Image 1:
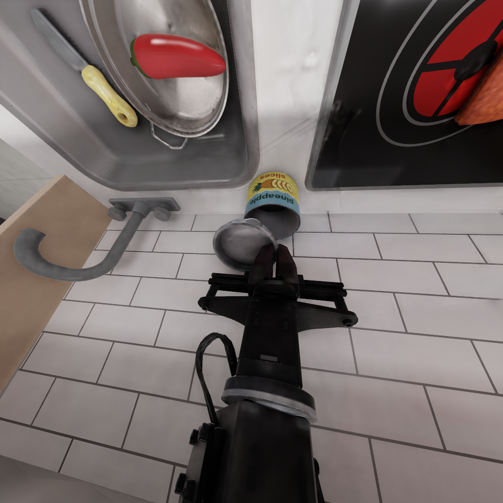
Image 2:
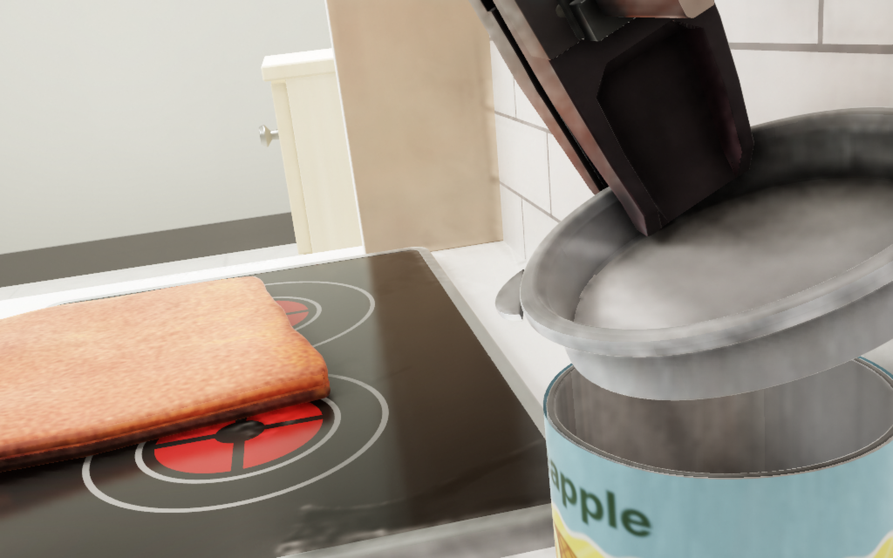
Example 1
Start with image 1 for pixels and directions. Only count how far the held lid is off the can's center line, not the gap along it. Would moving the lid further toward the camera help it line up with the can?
No
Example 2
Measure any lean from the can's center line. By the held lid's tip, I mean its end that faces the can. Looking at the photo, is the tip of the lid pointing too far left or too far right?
It's pointing too far right.
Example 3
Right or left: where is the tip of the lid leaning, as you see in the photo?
right
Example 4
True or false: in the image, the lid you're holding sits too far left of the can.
True
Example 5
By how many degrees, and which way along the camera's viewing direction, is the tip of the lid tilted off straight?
19° away from the camera
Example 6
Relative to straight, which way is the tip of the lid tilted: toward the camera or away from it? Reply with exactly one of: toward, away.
away
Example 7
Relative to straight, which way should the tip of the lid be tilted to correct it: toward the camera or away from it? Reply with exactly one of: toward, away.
toward
